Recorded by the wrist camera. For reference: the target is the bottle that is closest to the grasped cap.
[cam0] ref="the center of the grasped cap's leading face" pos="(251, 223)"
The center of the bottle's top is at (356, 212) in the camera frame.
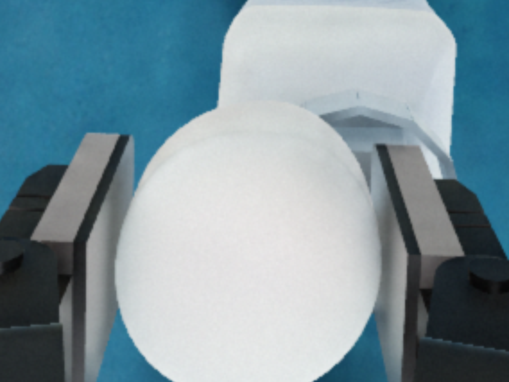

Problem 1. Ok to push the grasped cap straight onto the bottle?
No. Shift the grasped cap 15.7 mm right and 1.2 mm to the far side. Then slide it straight on.
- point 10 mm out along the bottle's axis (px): (361, 238)
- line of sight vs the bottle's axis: 20°
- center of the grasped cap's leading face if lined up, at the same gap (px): (359, 228)
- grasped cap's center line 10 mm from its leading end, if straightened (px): (248, 250)
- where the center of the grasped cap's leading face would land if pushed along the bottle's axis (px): (253, 208)
